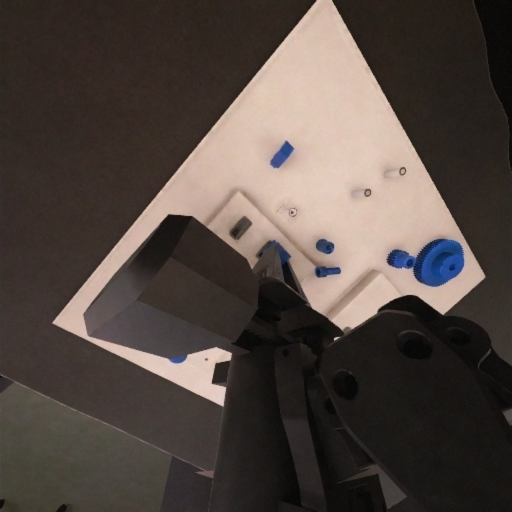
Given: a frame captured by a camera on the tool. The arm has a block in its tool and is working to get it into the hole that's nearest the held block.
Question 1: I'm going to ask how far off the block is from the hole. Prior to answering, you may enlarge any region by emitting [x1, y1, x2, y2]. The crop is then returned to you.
[230, 200, 330, 300]
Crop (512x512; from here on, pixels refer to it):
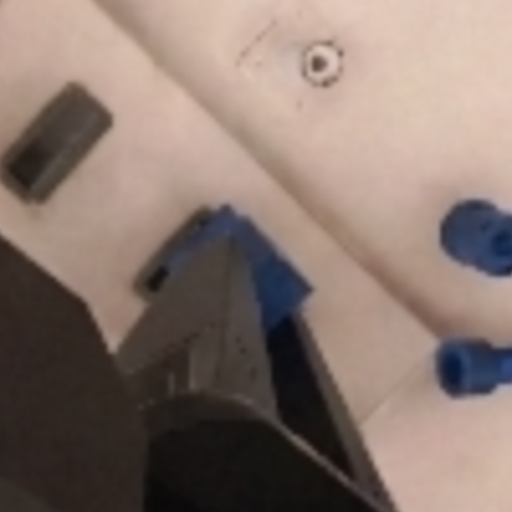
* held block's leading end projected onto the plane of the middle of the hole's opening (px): (205, 243)
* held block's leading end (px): (208, 245)

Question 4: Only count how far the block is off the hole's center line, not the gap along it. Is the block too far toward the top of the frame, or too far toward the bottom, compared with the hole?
Too far toward the top
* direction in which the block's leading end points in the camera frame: [-0.23, -0.49, 0.84]
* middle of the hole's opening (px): (190, 267)

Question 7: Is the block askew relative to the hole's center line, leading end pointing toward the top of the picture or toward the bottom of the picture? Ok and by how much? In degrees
Unclear from this view: probably between 34° up and 8° down. I'd look again from closer, or from another side.

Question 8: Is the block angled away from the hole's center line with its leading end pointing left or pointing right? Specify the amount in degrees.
Unclear from this view: somewhere between 26° left and 16° right. I'd look again from closer, or from another side.
